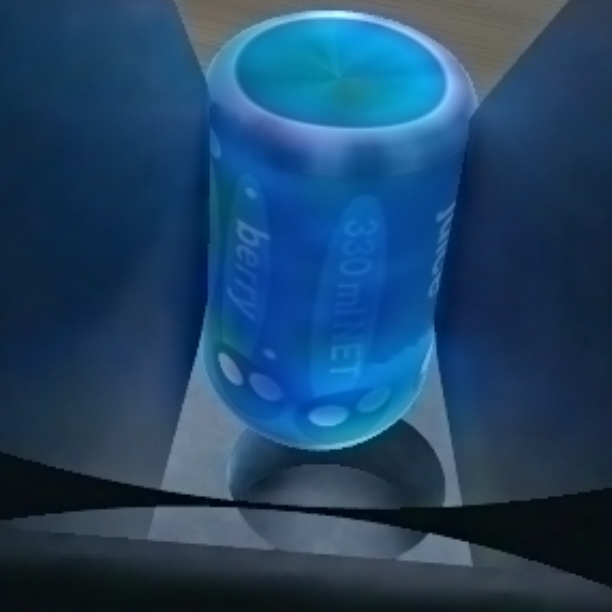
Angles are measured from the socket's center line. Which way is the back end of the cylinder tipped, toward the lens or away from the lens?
Toward the lens

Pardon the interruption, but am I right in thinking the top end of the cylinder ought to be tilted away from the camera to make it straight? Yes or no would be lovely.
Yes

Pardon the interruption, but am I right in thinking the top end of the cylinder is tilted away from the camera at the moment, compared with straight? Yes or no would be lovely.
No

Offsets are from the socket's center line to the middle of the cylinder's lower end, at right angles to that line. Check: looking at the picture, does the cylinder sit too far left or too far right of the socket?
Too far left

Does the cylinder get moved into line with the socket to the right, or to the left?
right

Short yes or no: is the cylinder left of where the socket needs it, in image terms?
Yes
